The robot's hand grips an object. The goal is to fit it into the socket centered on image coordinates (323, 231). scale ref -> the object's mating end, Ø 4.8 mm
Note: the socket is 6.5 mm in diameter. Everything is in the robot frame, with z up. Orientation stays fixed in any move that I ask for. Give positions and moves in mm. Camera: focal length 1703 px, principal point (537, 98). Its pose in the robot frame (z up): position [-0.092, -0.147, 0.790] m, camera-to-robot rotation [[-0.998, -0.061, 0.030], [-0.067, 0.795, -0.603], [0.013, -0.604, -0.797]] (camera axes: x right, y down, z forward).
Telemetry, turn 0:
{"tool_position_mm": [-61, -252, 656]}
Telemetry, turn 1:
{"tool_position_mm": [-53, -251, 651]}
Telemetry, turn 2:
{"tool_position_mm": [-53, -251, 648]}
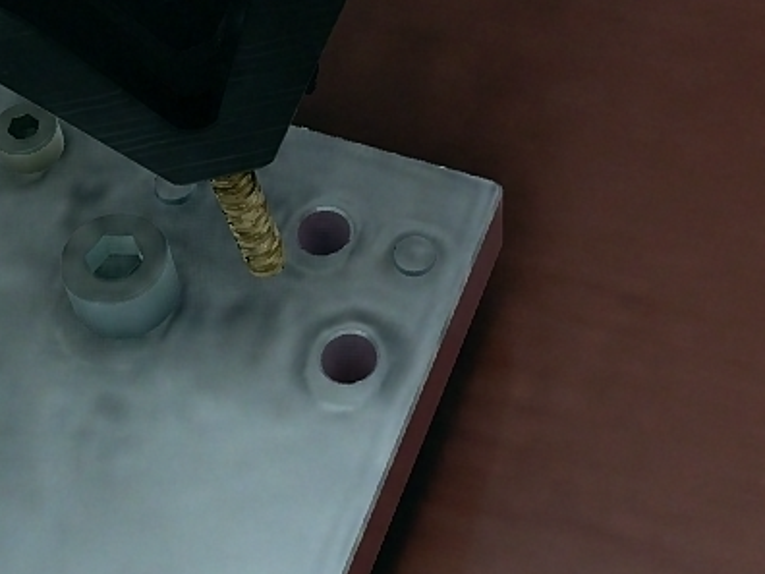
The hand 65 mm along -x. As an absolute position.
[-118, -251, 648]
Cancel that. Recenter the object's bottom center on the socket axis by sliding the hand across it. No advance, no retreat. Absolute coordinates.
[-58, -259, 648]
